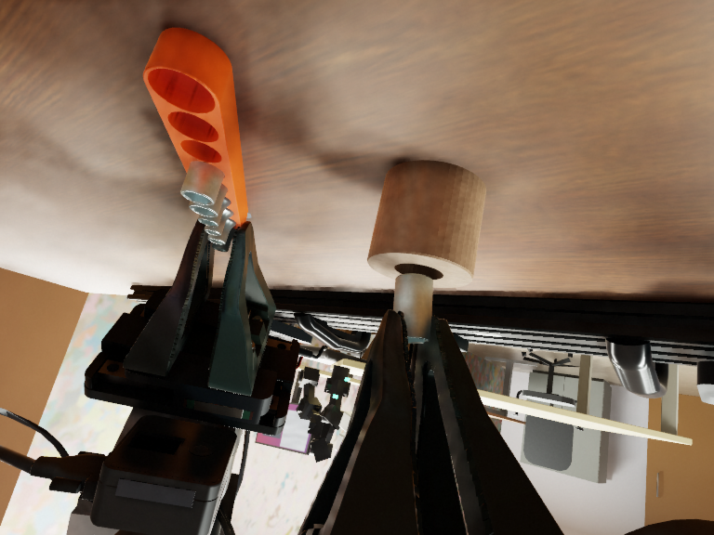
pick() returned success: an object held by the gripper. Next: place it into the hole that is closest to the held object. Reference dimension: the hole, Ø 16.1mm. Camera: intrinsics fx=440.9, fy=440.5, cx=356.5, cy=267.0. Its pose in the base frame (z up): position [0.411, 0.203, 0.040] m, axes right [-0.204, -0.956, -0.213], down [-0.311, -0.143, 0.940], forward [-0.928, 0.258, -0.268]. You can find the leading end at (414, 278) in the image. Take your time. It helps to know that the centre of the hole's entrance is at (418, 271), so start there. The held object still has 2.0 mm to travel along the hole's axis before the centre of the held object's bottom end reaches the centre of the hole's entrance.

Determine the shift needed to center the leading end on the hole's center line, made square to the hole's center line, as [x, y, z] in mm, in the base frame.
[2.0, -1.2, 0.0]
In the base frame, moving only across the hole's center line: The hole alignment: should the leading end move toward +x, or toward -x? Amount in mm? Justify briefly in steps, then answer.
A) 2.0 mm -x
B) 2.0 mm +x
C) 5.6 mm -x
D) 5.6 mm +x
Move to the right ≈ 1.0 mm, along [-0.13, -0.99, 0.00]
Move away from the viewer ≈ -2.2 mm, along [-0.99, 0.13, 0.00]
x: 1.0 × -0.13 + -2.2 × -0.99 = 2.0 mm
Final answer: B
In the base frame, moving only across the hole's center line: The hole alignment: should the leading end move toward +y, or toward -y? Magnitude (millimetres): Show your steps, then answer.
Move to the right ≈ 1.0 mm, along [-0.13, -0.99, 0.00]
Move away from the viewer ≈ -2.2 mm, along [-0.99, 0.13, 0.00]
y: 1.0 × -0.99 + -2.2 × 0.13 = -1.3 mm
Final answer: -y, 1.3 mm
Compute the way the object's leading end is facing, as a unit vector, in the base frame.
[-0.02, 0.12, -0.99]
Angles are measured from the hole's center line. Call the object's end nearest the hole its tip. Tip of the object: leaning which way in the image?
Left
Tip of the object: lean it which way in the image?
Right
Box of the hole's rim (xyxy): [394, 263, 443, 279]
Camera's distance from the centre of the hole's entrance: 14.6 cm
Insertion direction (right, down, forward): [0.21, -0.94, 0.27]
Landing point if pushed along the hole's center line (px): (415, 273)
